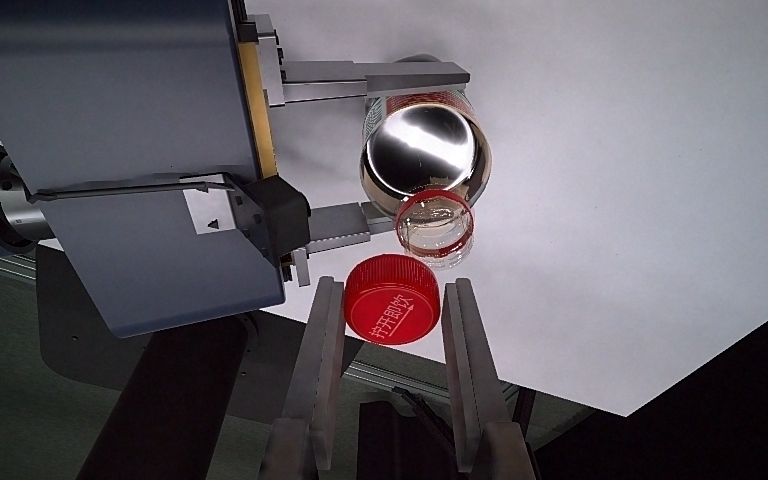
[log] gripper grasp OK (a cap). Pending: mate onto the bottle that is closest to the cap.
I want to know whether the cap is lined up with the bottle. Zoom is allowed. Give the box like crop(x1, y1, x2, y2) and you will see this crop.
crop(240, 110, 480, 350)
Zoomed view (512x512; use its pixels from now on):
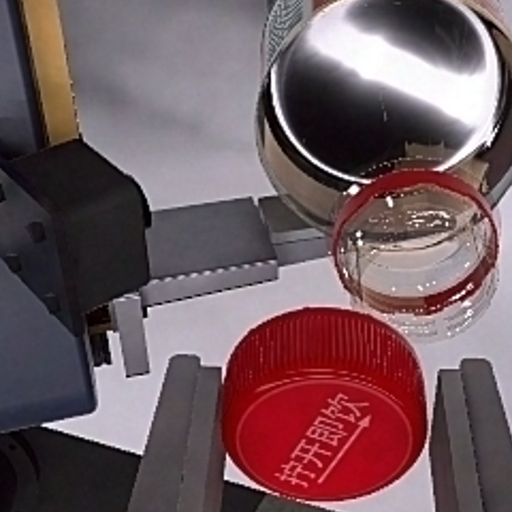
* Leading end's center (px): x=323, y=379
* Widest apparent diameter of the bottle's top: 146 px
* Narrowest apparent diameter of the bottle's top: 112 px
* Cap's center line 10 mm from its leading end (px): x=323, y=429
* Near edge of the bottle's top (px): x=418, y=231
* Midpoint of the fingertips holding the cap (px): x=328, y=407
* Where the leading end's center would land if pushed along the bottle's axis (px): x=321, y=285
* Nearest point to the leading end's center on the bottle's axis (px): x=438, y=385
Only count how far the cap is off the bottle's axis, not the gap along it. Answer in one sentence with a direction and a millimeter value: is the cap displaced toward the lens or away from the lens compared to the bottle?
It is displaced 3 mm toward the lens.
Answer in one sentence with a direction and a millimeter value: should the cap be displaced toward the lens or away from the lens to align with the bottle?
It should be displaced 3 mm away from the lens.
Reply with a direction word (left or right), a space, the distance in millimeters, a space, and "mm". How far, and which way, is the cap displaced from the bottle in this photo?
left 17 mm
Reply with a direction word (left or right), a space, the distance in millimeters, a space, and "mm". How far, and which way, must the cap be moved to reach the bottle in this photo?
right 17 mm
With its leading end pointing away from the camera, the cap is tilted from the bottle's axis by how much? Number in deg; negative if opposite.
-1
